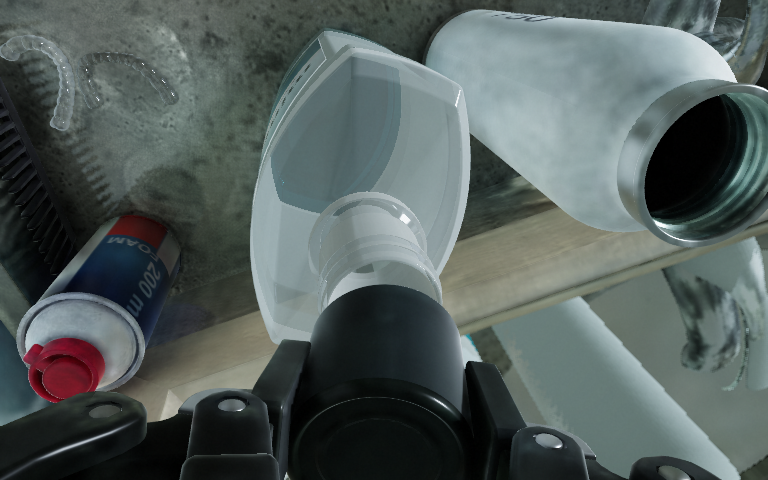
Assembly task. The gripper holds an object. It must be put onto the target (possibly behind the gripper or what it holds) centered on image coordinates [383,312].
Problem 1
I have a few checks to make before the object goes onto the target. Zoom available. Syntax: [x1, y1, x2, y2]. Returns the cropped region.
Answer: [200, 120, 560, 480]
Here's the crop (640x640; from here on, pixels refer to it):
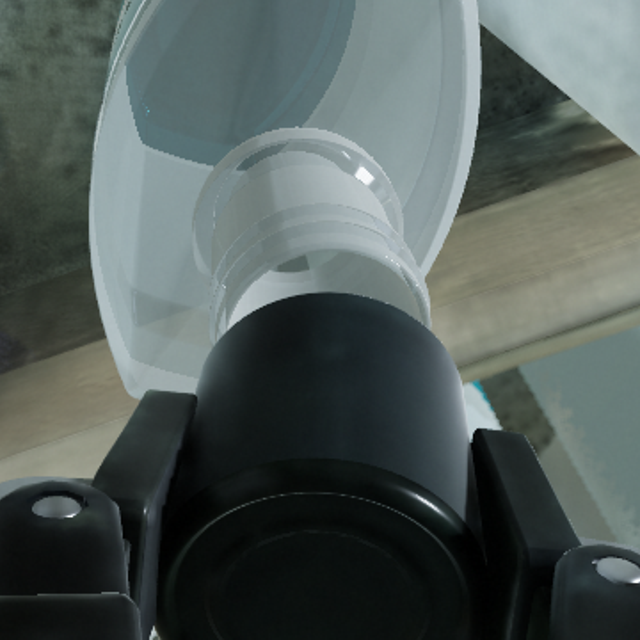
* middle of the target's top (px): (325, 341)
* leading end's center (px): (329, 406)
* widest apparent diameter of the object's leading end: 267 px
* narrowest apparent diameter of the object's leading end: 219 px
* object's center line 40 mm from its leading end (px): (317, 605)
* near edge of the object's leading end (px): (300, 291)
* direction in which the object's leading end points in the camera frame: [0.04, -0.41, 0.91]
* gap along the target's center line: 6.4 mm
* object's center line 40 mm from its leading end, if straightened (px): (379, 602)
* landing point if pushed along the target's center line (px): (324, 383)
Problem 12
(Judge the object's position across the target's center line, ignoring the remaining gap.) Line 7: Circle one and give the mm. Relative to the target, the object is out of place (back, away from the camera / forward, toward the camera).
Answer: Back, away from the camera, 7.5 mm
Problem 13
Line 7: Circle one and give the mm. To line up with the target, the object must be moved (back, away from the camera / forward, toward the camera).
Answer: Forward, toward the camera, 7.5 mm
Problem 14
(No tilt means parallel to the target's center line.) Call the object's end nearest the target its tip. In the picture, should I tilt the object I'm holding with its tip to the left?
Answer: Yes
